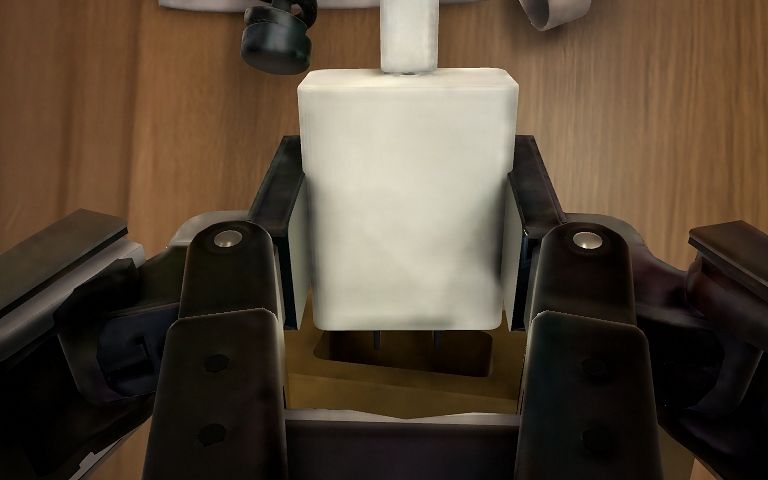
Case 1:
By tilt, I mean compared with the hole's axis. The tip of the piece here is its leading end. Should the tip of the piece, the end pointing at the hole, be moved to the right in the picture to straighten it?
No
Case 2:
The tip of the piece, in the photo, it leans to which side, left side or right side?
right
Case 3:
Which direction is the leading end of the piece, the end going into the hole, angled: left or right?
right
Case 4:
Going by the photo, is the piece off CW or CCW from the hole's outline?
It's off 8° CCW.
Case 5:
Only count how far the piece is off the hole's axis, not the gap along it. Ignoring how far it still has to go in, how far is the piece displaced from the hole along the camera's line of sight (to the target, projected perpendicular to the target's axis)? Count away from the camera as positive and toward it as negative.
-8 mm
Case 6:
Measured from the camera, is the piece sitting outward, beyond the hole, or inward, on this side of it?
Inward
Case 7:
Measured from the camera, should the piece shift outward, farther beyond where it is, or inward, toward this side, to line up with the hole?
Outward
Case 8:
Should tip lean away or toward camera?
toward
